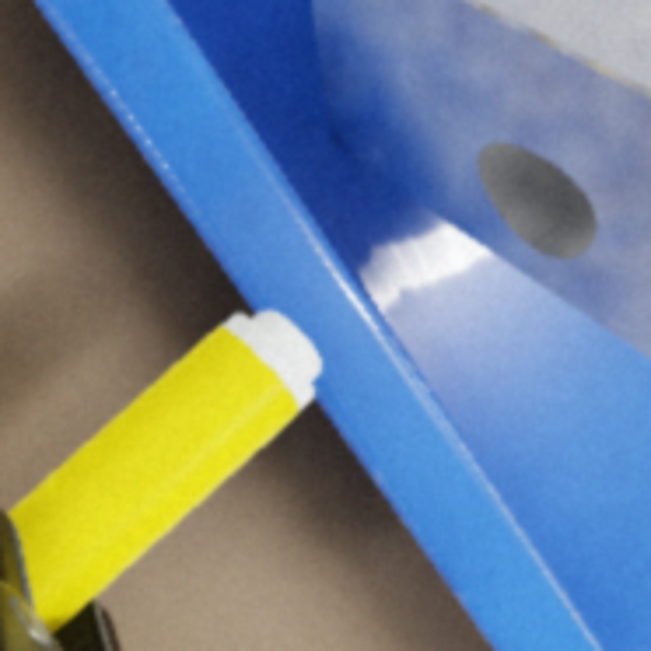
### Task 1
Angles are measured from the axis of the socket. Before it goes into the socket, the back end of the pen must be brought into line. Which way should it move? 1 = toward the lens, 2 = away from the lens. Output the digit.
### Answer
1
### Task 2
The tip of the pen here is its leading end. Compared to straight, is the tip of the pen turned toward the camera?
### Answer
Yes
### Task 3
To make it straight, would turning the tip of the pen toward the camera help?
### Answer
No
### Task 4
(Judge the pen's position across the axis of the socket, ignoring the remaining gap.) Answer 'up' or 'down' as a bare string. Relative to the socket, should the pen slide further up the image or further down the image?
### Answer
down
